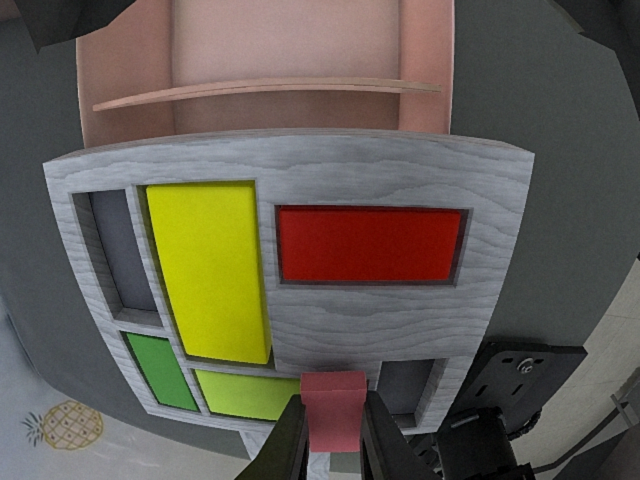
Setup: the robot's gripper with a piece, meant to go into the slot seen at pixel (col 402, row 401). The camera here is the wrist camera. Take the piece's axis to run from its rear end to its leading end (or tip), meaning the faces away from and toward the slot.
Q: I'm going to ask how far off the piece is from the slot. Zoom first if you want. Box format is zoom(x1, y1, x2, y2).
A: zoom(120, 110, 490, 480)
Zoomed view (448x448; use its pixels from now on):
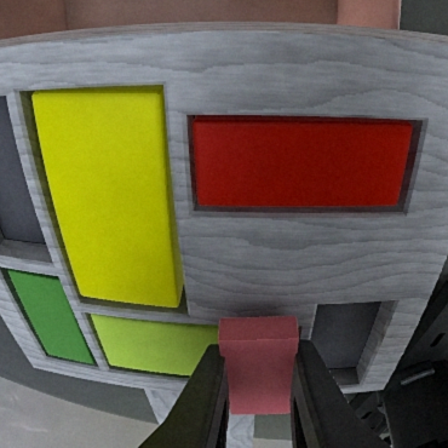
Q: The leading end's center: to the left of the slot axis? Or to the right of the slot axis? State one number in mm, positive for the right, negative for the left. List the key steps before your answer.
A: Leading end at (259, 362), slot at (342, 353)
Gap along the axis ≈ 3.2 mm
Pushed straight in, it lands at (259, 353)
Its miss has a component of 83.0 px to the left
Scale that way ≈ 3.41 px/mm
Offset = 83.0 / 3.41 = 24.3 mm
=> -24.3
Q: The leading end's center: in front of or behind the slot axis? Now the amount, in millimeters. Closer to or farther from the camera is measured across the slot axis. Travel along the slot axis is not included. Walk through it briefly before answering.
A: Leading end at (259, 362), slot at (342, 353)
Gap along the axis ≈ 3.2 mm
Pushed straight in, it lands at (259, 353)
Its miss has a component of 9.2 px toward the viewer
Scale that way ≈ 1.79 px/mm
Offset = 9.2 / 1.79 = 5.1 mm
=> 5.1 mm in front
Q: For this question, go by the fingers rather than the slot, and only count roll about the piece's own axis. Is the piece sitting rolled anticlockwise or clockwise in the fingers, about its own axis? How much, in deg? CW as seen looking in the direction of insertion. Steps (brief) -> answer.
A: Across its leading end, its midline runs from (226, 362) to (292, 360)
Square in the fingers, that would run from (225, 362) to (292, 361)
So it's rolled about 1° anticlockwise
=> 1° anticlockwise
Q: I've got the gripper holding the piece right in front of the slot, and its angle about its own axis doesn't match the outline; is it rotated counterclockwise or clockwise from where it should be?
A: It's rotated 3° counterclockwise from where it should be.
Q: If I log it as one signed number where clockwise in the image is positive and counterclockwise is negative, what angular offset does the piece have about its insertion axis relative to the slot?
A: -3°
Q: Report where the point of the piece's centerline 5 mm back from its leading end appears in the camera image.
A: (259, 376)
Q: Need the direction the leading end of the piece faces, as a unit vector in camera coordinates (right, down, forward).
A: [0.02, -0.44, 0.90]
